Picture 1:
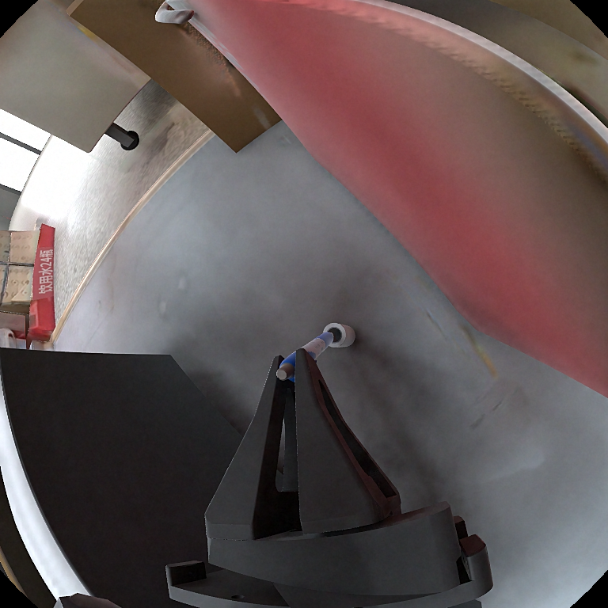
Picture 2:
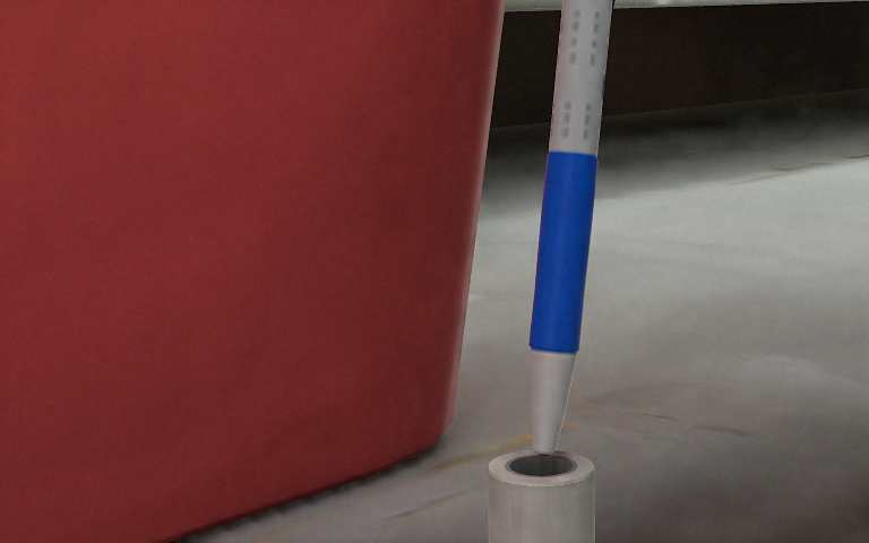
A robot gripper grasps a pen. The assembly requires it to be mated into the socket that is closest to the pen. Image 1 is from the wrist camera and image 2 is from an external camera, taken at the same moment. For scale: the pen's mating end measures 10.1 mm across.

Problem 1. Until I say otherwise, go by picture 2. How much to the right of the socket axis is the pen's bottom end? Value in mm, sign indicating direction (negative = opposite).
0.7
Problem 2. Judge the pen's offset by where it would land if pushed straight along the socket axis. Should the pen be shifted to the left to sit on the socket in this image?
Yes
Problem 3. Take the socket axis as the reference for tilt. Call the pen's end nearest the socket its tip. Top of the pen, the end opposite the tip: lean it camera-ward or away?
Camera-ward
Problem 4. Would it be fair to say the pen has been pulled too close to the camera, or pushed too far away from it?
pulled
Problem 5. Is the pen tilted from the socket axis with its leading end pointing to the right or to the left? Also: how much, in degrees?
6° left
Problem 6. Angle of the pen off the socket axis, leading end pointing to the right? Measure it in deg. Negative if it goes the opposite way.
-6
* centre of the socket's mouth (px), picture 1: (334, 335)
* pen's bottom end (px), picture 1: (330, 335)
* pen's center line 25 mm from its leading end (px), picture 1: (326, 338)
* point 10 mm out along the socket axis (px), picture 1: (330, 334)
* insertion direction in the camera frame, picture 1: [0.38, 0.13, 0.92]
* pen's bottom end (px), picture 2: (544, 453)
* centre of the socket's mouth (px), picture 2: (540, 465)
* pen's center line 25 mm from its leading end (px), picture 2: (556, 329)
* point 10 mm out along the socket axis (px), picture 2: (540, 418)
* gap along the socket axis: 3.3 mm
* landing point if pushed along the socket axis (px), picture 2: (544, 468)
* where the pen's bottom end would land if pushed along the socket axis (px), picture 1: (331, 335)
